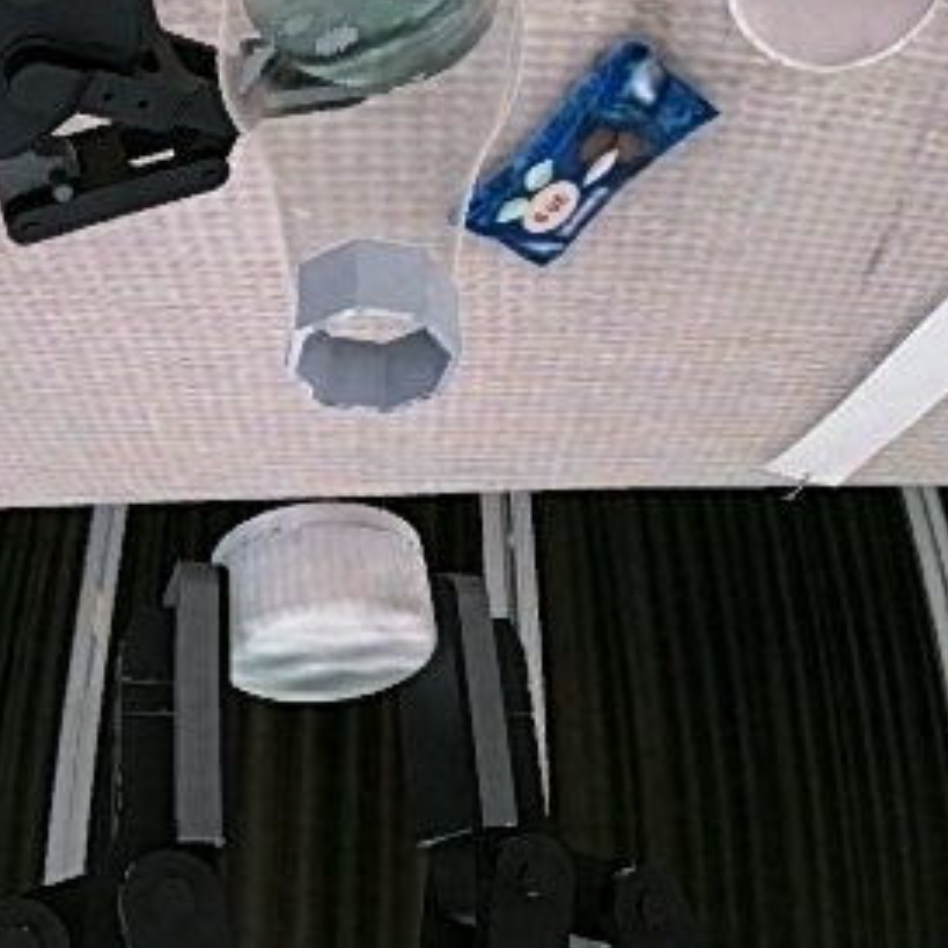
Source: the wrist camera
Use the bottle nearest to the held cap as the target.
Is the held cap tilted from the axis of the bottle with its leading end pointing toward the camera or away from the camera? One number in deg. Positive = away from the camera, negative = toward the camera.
5
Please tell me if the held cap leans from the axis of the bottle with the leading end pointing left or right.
left
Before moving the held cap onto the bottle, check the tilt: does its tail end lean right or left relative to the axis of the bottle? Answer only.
right
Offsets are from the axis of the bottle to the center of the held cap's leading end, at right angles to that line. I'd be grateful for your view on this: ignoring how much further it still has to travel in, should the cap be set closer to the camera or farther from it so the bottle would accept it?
closer
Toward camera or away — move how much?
17 mm toward the camera.
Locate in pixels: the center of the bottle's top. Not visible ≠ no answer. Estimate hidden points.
(372, 364)
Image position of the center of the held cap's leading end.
(316, 560)
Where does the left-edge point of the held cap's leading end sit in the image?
(212, 568)
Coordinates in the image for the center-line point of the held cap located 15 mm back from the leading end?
(325, 651)
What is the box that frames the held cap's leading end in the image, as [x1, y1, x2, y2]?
[211, 501, 419, 608]
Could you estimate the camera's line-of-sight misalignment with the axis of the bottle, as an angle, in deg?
52°
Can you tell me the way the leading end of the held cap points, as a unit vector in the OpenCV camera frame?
[-0.10, -0.83, 0.54]
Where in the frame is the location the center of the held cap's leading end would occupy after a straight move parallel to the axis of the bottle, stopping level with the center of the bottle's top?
(321, 428)
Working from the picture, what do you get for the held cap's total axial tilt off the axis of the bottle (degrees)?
8°
